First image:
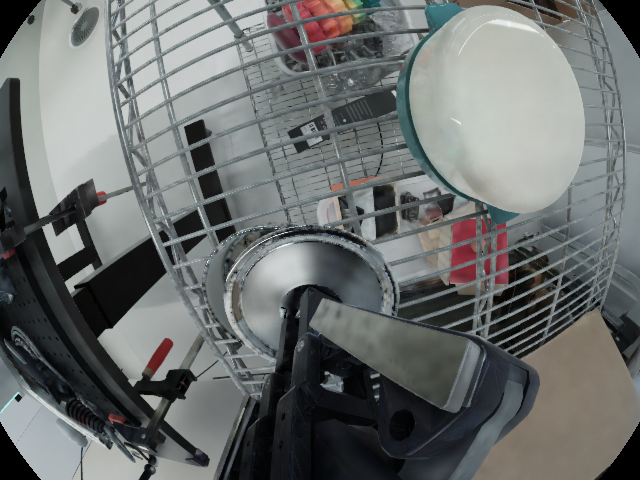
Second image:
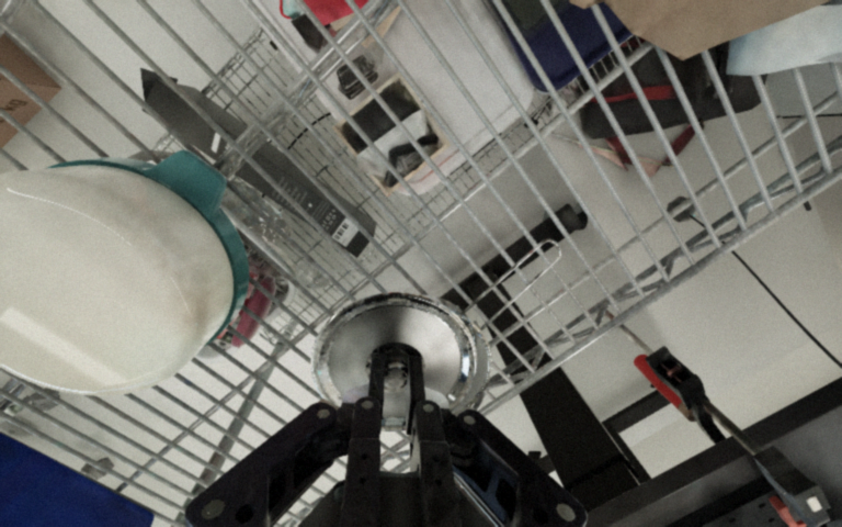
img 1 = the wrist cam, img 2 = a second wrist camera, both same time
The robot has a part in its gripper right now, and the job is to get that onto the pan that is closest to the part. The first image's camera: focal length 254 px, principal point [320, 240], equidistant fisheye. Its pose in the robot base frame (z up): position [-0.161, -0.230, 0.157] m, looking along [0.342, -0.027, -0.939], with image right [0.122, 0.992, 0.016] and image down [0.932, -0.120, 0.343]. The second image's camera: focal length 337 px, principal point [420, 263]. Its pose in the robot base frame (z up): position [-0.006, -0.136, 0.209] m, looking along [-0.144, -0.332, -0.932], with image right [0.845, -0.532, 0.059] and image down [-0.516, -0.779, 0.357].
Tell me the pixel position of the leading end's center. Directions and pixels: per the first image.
[311, 307]
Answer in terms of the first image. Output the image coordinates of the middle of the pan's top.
[274, 301]
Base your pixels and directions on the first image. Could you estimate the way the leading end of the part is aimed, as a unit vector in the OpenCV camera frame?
[-0.03, -0.35, 0.94]
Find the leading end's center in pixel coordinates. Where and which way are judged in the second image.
[395, 363]
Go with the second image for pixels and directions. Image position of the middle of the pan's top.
[420, 371]
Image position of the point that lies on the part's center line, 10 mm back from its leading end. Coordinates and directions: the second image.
[395, 374]
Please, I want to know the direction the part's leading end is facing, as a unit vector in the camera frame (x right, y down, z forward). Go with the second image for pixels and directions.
[-0.06, -0.35, 0.94]
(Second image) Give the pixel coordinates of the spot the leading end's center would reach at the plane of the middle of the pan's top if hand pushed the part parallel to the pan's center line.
[395, 348]
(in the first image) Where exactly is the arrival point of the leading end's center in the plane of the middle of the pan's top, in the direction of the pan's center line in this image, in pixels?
[311, 293]
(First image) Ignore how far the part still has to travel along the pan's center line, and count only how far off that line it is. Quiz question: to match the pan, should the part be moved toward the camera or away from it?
Away from it
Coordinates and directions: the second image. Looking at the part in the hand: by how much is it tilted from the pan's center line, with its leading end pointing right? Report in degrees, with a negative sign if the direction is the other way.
-0.1
